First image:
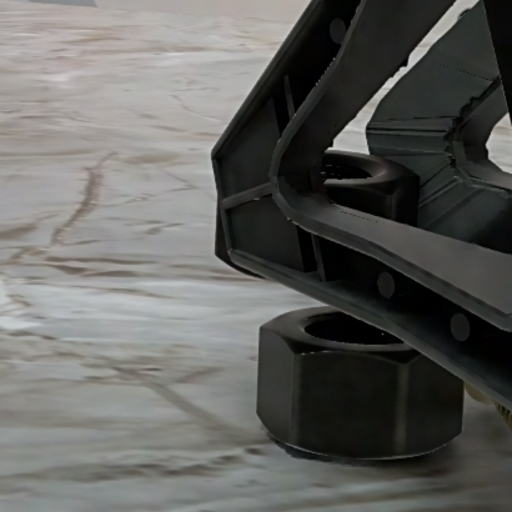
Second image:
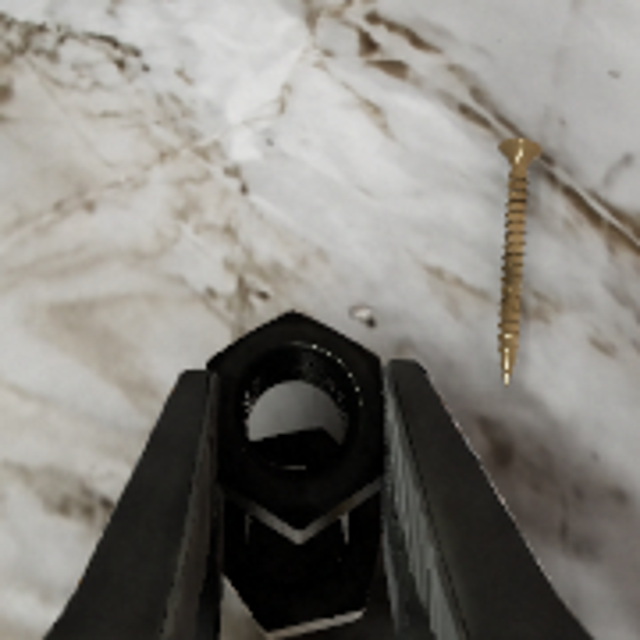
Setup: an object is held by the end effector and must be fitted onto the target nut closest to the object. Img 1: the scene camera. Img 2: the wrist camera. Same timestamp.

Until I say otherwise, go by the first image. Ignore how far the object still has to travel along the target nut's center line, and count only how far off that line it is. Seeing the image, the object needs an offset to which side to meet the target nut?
The right
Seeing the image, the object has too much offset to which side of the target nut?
The left
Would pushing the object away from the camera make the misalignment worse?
Yes
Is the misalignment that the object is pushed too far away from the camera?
Yes
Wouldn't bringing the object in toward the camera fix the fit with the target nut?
Yes
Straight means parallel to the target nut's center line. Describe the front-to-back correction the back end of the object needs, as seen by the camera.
Leaning away from the camera
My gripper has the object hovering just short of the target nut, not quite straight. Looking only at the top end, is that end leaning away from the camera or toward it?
Toward the camera.
